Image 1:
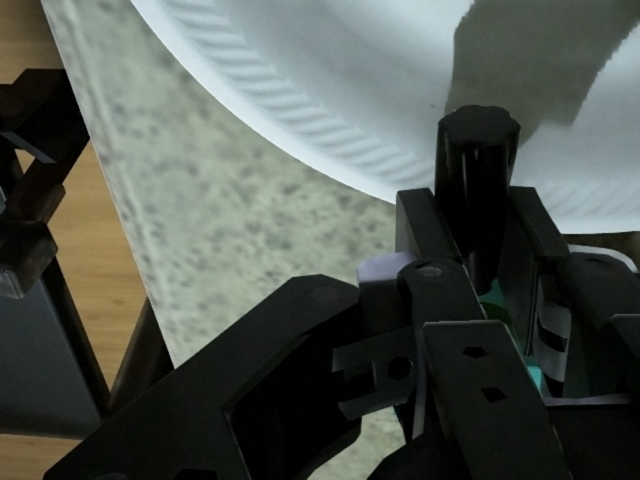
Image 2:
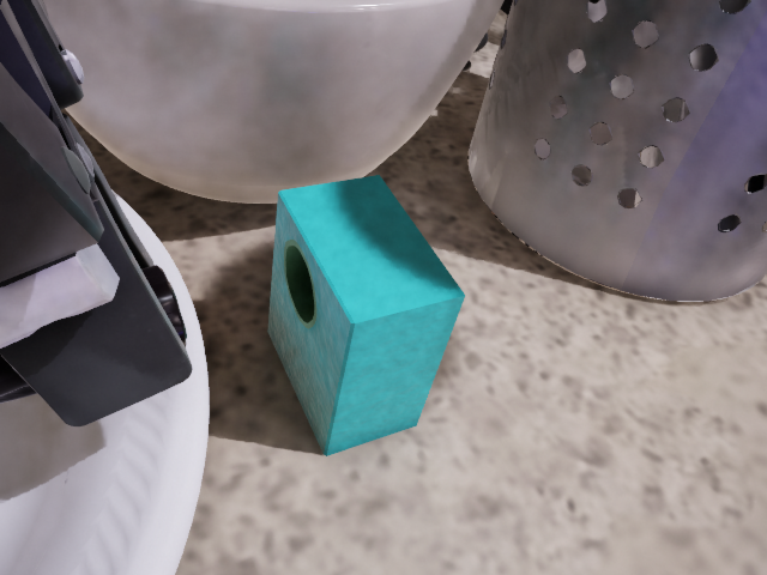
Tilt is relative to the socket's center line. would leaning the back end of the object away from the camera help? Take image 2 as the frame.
no
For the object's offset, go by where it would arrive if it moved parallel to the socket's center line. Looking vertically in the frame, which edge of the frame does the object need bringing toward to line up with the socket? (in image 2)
The bottom edge
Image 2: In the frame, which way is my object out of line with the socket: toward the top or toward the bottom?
top
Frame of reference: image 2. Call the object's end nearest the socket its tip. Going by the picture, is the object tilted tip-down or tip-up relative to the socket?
tip-up
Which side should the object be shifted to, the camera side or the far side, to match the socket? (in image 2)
The far side, 13.6 mm.
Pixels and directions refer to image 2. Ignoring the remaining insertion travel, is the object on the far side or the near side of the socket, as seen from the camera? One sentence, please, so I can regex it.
It is on the near side.
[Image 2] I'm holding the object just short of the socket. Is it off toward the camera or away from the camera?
It's off toward the camera.
